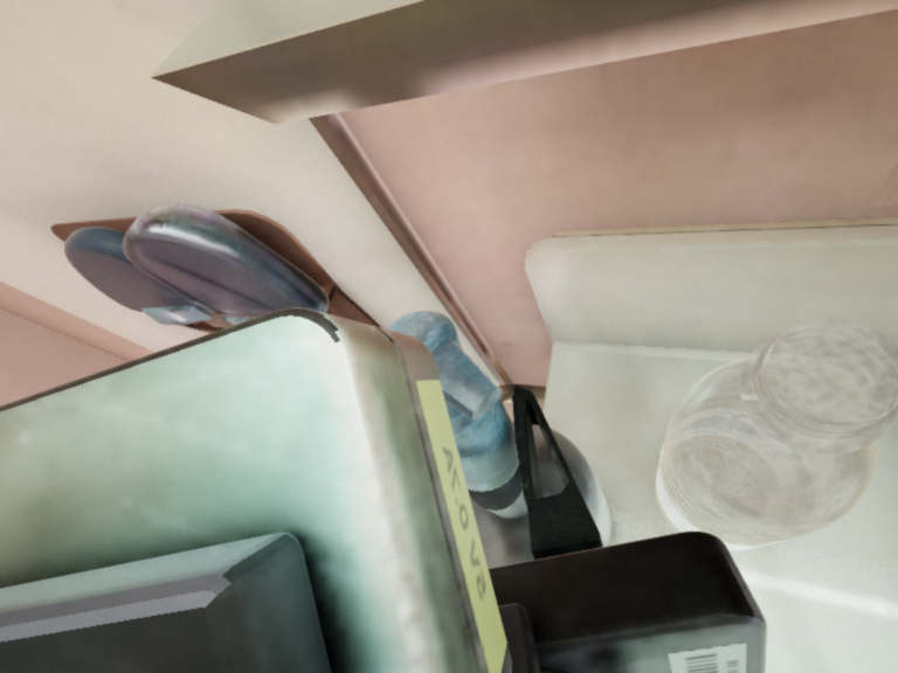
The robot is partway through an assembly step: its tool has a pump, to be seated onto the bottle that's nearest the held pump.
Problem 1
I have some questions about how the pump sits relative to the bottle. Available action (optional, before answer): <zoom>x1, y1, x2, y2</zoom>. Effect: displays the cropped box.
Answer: <zoom>390, 350, 590, 550</zoom>
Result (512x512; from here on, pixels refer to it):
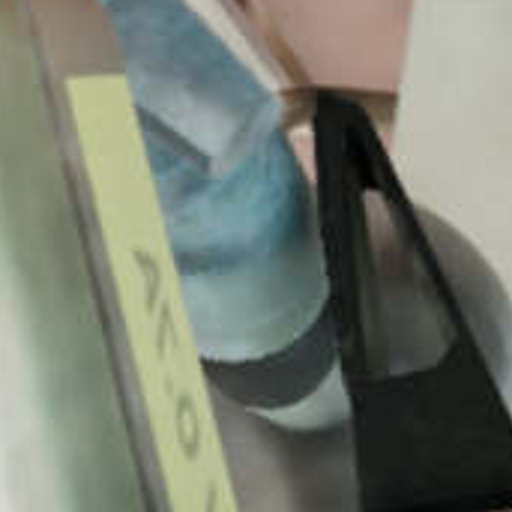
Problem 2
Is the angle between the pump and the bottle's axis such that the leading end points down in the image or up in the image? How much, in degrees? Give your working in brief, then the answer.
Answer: Leading end at [240, 266]
30 mm back along its center line: [176, 163]
If it were straight, that would be at [175, 215]
The difference has a component of 54.6 px up in the image
At about 7.51 px/mm, that's 54.6 / 7.51 = 7.3 mm
Its tail end leans asin(7.3 / 30) = 14° that way, so its leading end points down in the image
Answer: Down, 14°
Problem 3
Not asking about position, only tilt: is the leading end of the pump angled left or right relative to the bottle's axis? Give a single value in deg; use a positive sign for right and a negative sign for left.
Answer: 0
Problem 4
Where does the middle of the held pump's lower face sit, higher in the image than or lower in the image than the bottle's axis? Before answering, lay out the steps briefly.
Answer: Leading end at [240, 266], bottle at [265, 329]
Gap along the axis ≈ 12.9 mm
Pushed straight on, it lands at [263, 283]
Its miss has a component of 45.7 px up in the image
Scale that way ≈ 6.5 px/mm
Offset = 45.7 / 6.5 = 7.0 mm
Answer: Higher
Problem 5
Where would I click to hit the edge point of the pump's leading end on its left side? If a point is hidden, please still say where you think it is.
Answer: [148, 274]
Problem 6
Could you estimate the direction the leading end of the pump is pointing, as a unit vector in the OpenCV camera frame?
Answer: [0.34, 0.64, 0.69]
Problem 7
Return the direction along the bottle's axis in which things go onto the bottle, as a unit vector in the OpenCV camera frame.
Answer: [0.35, 0.43, 0.83]
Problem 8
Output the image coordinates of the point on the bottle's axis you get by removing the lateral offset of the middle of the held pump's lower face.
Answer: [242, 314]
